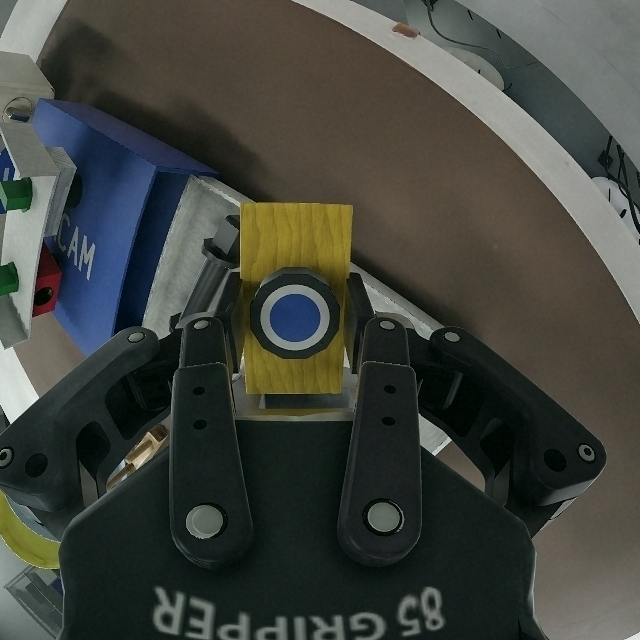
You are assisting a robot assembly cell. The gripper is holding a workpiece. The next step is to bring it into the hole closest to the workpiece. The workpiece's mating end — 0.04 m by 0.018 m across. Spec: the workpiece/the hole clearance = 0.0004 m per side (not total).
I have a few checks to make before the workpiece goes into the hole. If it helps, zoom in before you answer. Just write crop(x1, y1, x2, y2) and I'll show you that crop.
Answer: crop(130, 100, 490, 460)
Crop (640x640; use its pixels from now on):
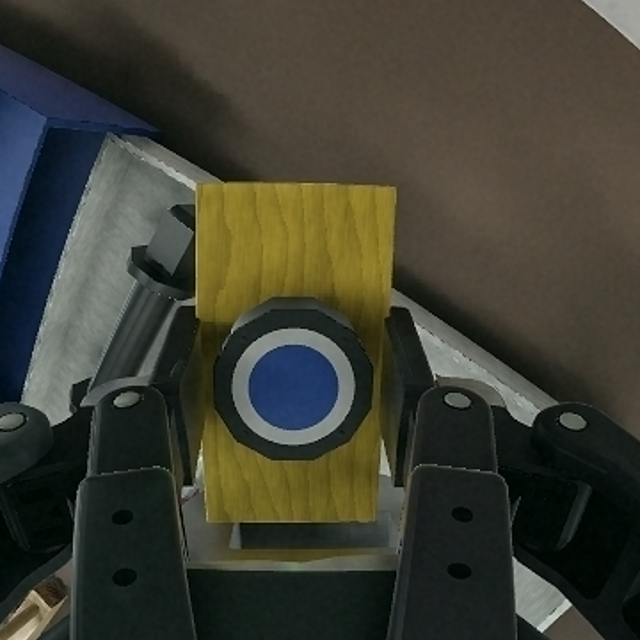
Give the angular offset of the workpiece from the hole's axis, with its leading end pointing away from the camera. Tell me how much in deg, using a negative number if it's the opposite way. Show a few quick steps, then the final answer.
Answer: If it were straight, the workpiece would be seen about 61° from end-on
It's seen about 60° from end-on
Its back end leans 61 - 60 = 1° closer to the camera, so its leading end points farther from the camera
Answer: 1
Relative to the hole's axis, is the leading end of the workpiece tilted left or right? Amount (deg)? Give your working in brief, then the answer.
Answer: Leading end at (291, 504)
50 mm back along its center line: (292, 303)
If it were straight, that would be at (287, 302)
The difference has a component of 5.2 px right
At about 4.54 px/mm, that's 5.2 / 4.54 = 1.1 mm
Its back end leans asin(1.1 / 50) = 1° that way, so its leading end points left
Answer: Left, 1 degree
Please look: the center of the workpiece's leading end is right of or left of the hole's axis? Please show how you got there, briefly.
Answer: Leading end at (291, 504), hole at (314, 528)
Gap along the axis ≈ 6.0 mm
Pushed straight in, it lands at (291, 525)
Its miss has a component of 22.5 px left
Scale that way ≈ 3.98 px/mm
Offset = 22.5 / 3.98 = 5.7 mm
Answer: Left
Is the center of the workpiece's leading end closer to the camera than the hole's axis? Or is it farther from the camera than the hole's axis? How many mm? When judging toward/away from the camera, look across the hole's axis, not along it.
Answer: Farther, 1.9 mm
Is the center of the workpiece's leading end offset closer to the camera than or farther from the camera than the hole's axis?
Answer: Farther
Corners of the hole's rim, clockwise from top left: (237, 510), (390, 509), (400, 547), (228, 548)
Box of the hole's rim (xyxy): [228, 509, 400, 548]
